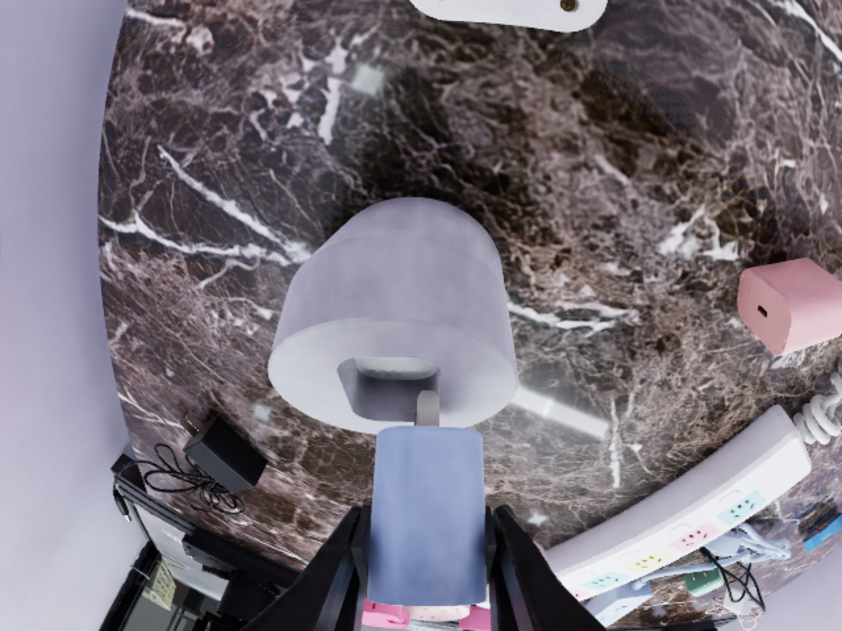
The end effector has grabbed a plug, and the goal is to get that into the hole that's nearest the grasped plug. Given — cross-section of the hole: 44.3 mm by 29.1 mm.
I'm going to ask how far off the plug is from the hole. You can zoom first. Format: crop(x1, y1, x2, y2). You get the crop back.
crop(210, 191, 650, 631)
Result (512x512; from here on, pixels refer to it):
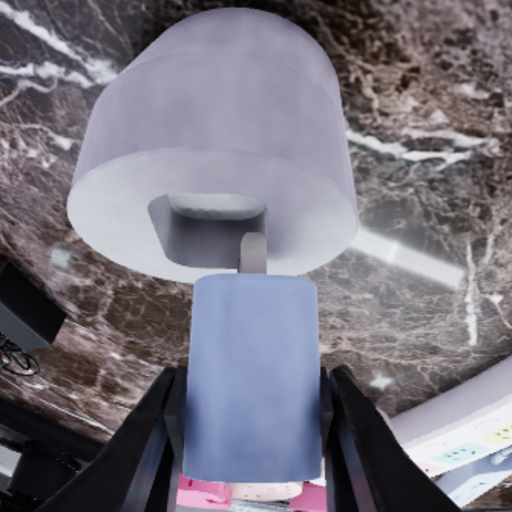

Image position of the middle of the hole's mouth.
[211, 237]

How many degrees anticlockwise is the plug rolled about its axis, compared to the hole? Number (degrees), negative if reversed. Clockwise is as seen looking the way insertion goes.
-5.2

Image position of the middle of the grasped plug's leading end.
[251, 243]

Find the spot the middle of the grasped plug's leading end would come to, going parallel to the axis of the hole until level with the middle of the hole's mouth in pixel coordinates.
[251, 238]

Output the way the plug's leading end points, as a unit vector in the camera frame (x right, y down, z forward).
[0.02, -0.80, 0.59]

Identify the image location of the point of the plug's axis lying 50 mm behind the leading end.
[247, 439]

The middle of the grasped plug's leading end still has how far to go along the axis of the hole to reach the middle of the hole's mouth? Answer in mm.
1.5 mm

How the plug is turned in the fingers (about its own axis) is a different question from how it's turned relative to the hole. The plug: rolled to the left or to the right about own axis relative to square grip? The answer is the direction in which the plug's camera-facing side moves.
Right

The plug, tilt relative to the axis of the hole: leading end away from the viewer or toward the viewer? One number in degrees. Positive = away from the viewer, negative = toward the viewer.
-1.3

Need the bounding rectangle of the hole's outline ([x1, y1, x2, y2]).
[147, 193, 268, 268]

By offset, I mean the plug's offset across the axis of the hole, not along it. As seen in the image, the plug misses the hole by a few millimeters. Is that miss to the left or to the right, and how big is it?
To the right, 10.5 mm

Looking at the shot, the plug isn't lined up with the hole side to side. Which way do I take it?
Left
